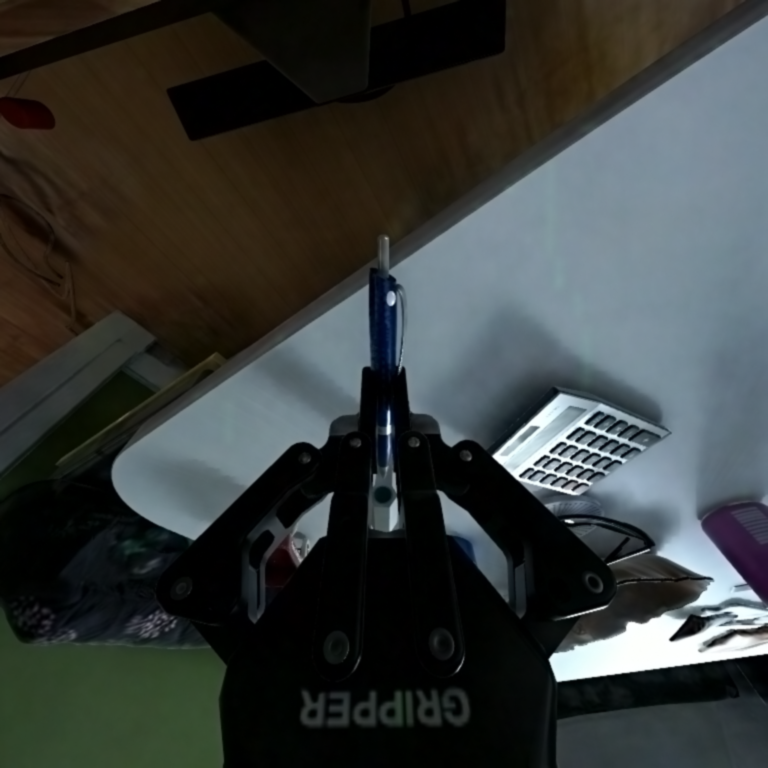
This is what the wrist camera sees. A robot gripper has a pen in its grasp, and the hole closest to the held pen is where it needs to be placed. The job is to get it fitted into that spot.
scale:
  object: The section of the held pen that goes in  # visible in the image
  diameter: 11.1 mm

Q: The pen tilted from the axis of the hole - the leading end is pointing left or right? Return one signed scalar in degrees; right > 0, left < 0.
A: 0
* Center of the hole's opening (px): (382, 494)
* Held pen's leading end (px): (383, 477)
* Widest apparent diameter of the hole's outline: 18 px
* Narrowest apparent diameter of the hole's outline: 16 px
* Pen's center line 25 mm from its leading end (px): (383, 451)
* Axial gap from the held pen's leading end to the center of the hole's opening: 20.8 mm
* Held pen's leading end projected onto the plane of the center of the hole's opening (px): (383, 495)
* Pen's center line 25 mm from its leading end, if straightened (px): (383, 451)
